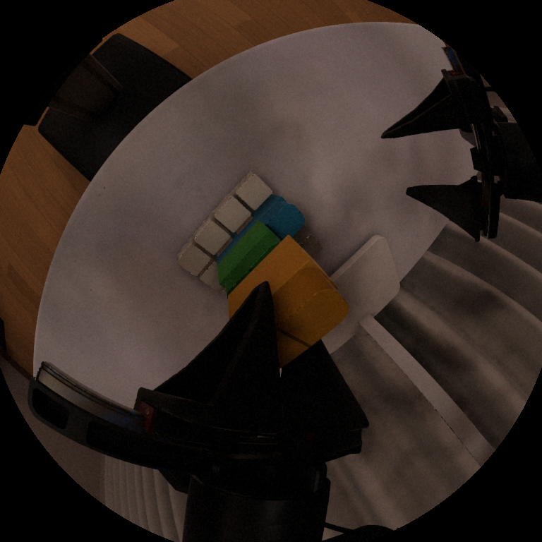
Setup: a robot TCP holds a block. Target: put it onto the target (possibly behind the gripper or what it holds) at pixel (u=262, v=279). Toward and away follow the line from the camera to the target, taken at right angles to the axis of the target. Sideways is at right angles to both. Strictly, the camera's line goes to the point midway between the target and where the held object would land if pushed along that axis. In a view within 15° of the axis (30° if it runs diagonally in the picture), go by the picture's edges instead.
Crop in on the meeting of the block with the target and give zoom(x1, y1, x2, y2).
zoom(190, 180, 360, 350)
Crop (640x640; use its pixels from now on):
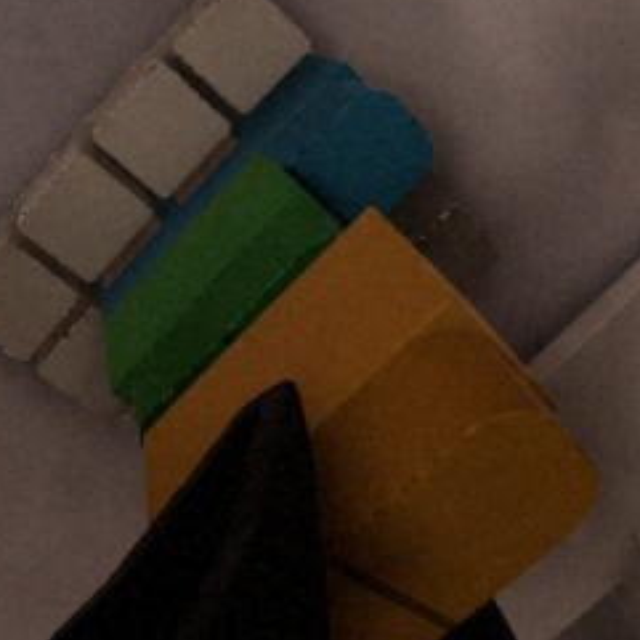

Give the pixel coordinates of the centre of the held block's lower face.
(304, 369)

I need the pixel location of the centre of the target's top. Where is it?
(272, 373)

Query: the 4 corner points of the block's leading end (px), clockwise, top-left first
(370, 203), (469, 302), (251, 505), (140, 436)

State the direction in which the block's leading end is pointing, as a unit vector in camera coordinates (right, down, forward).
[-0.20, -0.48, 0.85]

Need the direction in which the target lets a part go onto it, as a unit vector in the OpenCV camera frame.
[-0.29, -0.43, 0.85]

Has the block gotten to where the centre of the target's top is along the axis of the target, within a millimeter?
No

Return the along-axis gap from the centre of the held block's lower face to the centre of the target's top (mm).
6.8

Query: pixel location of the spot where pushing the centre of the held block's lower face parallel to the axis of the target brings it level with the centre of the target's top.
(294, 354)

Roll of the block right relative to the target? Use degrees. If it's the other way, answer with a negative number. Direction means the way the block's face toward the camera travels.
-1.4
